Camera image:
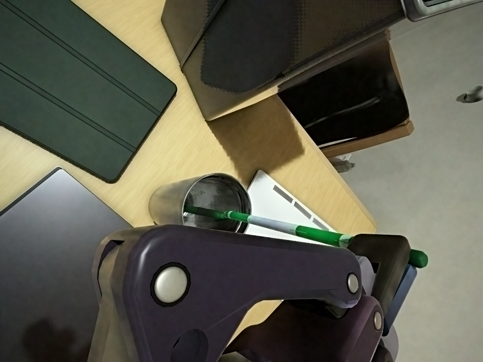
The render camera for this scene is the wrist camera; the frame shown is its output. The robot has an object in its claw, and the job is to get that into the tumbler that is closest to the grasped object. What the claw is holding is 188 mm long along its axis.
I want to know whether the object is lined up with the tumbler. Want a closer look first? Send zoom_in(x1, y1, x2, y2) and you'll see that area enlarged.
zoom_in(140, 140, 290, 290)
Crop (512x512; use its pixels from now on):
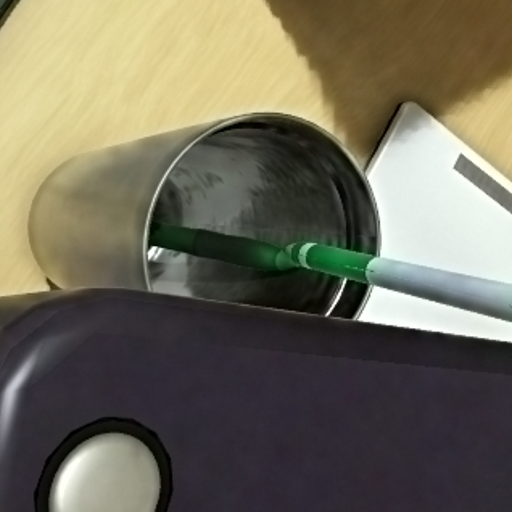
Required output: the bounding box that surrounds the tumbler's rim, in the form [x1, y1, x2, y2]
[148, 118, 376, 372]
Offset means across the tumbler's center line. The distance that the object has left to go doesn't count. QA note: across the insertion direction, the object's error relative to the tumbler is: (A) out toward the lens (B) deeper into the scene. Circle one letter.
B
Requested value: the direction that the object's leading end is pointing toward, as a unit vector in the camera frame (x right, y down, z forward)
[-0.47, 0.02, 0.88]
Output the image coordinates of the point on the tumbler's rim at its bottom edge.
(252, 373)
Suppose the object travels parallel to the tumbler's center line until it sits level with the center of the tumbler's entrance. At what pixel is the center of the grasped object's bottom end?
(282, 249)
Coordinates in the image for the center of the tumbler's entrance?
(271, 244)
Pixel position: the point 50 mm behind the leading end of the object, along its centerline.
(365, 268)
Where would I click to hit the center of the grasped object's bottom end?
(285, 249)
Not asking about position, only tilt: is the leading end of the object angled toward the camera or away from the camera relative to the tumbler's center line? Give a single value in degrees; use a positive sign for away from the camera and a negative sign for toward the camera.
3
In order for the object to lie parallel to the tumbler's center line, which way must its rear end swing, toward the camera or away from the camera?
away
